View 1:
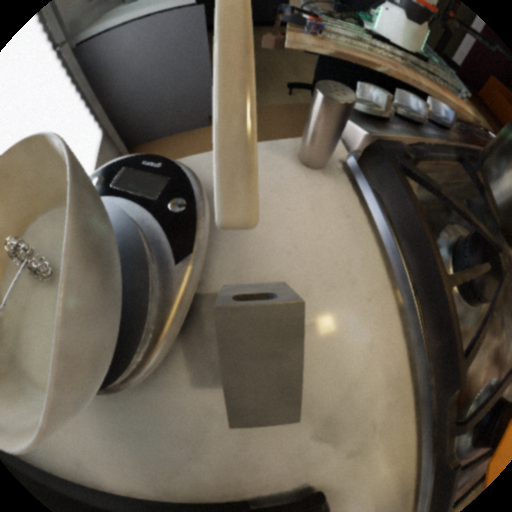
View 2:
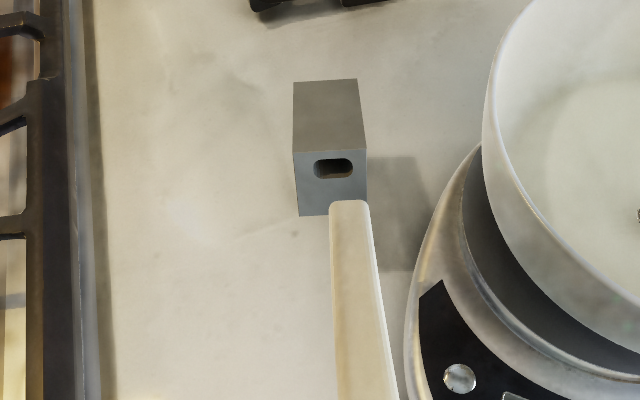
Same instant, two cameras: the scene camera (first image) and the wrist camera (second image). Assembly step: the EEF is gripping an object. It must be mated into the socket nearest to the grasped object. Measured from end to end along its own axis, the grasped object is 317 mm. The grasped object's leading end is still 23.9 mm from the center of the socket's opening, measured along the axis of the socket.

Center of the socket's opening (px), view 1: (255,296)
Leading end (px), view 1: (237,230)
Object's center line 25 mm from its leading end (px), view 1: (234,158)
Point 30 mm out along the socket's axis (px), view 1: (250,212)
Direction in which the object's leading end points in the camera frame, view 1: [0.03, 0.97, 0.25]
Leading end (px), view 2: (348,206)
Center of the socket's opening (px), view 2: (332,168)
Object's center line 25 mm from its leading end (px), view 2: (352,243)
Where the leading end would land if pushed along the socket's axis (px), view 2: (344,167)
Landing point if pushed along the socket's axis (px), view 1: (241,297)
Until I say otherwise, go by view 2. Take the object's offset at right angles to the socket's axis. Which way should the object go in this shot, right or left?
It should go left.
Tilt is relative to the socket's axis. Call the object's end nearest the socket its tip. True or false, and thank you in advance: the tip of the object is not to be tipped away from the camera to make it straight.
True
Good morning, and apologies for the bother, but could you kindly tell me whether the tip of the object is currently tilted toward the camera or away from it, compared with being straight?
Away
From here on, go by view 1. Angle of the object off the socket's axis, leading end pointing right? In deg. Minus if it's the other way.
0
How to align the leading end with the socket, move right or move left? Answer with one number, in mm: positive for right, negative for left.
4.9
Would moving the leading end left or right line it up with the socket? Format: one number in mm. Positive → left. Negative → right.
-4.9
